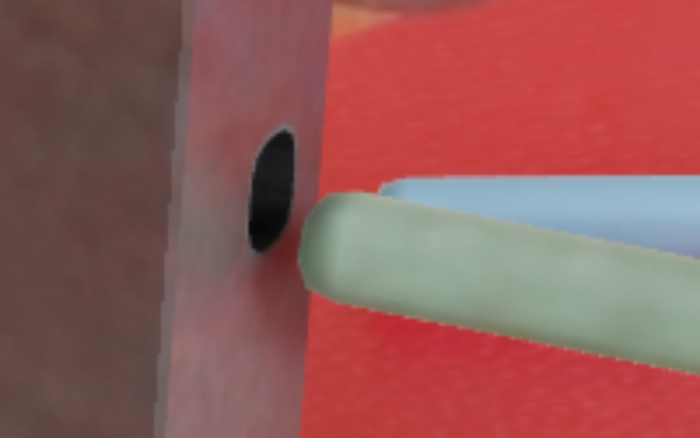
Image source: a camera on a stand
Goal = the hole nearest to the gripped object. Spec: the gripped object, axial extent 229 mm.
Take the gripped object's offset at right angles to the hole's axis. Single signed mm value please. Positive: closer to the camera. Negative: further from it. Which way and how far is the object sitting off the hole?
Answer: 0.9
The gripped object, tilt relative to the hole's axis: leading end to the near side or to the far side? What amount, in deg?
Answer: 14 degrees to the near side
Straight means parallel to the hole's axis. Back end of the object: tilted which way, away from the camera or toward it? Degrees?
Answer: Away from the camera, 14°
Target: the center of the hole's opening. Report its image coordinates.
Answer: (272, 190)
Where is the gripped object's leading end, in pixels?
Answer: (302, 238)
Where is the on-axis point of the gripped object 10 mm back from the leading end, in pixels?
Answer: (478, 273)
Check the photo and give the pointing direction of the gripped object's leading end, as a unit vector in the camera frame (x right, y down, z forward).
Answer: [-0.97, -0.19, 0.12]
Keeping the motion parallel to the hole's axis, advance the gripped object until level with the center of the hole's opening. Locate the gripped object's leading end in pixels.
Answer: (259, 230)
